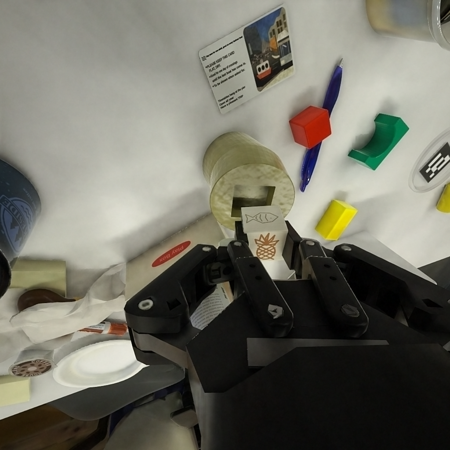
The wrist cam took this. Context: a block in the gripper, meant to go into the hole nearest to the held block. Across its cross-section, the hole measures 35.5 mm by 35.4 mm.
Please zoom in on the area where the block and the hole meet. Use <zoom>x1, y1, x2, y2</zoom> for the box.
<zoom>220, 170, 320, 270</zoom>
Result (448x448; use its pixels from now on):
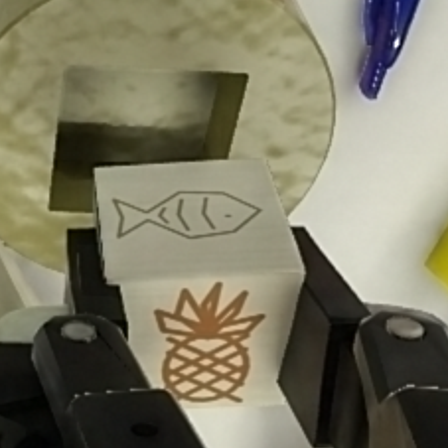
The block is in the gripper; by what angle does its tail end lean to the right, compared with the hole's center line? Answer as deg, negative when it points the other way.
0
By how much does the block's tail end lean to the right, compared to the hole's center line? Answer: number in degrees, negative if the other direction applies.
0
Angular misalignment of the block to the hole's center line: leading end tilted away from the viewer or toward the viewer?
Away
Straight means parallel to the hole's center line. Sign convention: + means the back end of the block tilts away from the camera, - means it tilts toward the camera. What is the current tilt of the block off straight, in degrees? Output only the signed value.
-3
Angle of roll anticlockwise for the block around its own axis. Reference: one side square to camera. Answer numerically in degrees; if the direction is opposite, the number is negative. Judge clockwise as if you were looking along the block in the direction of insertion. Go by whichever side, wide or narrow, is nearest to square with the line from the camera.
-11
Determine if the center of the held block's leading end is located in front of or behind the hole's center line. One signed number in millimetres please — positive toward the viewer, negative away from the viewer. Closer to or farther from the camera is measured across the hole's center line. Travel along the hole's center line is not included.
-3.4
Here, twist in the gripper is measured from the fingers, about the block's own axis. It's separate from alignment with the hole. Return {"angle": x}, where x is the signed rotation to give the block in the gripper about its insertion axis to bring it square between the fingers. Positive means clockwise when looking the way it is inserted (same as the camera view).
{"angle": 5}
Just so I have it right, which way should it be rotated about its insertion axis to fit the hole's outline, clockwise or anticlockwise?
Clockwise
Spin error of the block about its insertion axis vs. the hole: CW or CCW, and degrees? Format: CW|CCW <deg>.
CCW 8
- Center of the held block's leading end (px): (176, 229)
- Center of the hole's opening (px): (143, 146)
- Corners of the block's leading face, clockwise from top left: (91, 165), (266, 155), (252, 286), (95, 295)
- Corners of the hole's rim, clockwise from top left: (63, 64), (250, 73), (213, 217), (47, 211)
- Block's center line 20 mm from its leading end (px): (191, 301)
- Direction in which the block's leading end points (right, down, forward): [-0.01, -0.62, 0.78]
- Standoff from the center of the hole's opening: 22.7 mm
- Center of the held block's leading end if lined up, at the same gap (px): (158, 218)
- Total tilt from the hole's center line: 3°
